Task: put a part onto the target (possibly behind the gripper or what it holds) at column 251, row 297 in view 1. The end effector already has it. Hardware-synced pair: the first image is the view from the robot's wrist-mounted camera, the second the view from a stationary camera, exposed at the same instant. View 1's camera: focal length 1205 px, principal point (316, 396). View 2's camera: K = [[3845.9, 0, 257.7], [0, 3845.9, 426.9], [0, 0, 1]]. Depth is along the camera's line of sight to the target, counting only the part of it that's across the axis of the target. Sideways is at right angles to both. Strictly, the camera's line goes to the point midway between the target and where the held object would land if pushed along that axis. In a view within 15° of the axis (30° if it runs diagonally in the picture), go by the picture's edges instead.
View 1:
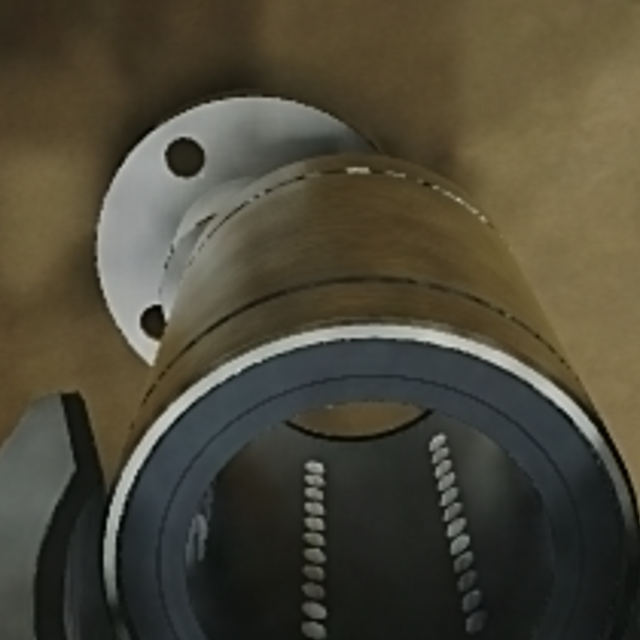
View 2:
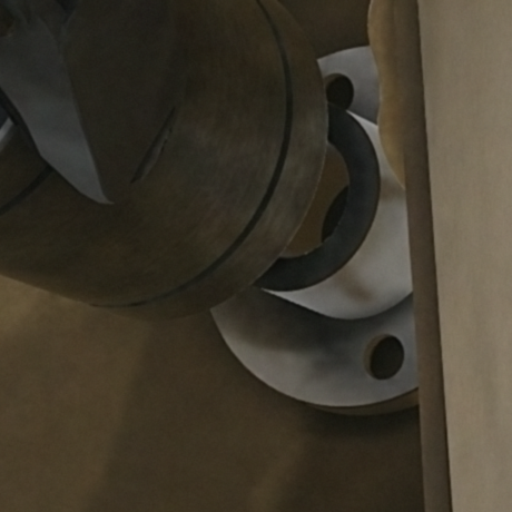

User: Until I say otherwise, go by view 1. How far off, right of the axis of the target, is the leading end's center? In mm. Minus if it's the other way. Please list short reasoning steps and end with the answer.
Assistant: Leading end at (351, 325), target at (251, 297)
Gap along the axis ≈ 10.2 mm
Pushed straight on, it lands at (349, 302)
Its miss has a component of 97.7 px right
Scale that way ≈ 6.45 px/mm
Offset = 97.7 / 6.45 = 15.1 mm
Answer: 15.1
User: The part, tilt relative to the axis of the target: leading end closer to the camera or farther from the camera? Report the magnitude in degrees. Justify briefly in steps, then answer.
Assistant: If it were straight, the part would be seen about 20° from end-on
It's seen about 20° from end-on
Its tail end leans 20 - 20 = 0°
Answer: 0°
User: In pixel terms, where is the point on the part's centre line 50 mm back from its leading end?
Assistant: (362, 479)
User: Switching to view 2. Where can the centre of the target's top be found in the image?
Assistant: (291, 194)
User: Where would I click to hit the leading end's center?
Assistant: (173, 145)
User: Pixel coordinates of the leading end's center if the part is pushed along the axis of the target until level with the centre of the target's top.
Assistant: (209, 162)
